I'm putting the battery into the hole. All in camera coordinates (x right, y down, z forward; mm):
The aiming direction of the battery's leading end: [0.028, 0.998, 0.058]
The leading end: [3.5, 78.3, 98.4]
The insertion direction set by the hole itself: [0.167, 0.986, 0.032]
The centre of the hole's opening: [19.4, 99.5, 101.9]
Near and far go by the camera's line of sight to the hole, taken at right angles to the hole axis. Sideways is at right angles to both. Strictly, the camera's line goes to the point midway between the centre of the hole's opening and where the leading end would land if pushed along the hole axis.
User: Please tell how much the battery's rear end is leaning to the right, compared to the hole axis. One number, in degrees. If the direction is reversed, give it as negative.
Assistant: 7.9

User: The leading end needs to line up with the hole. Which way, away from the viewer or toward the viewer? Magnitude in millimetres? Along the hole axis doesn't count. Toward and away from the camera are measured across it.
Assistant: Away, 2 mm

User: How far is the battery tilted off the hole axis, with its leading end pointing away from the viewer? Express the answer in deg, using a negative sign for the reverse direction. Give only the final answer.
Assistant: 1.8

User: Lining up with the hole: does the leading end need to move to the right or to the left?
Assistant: Right
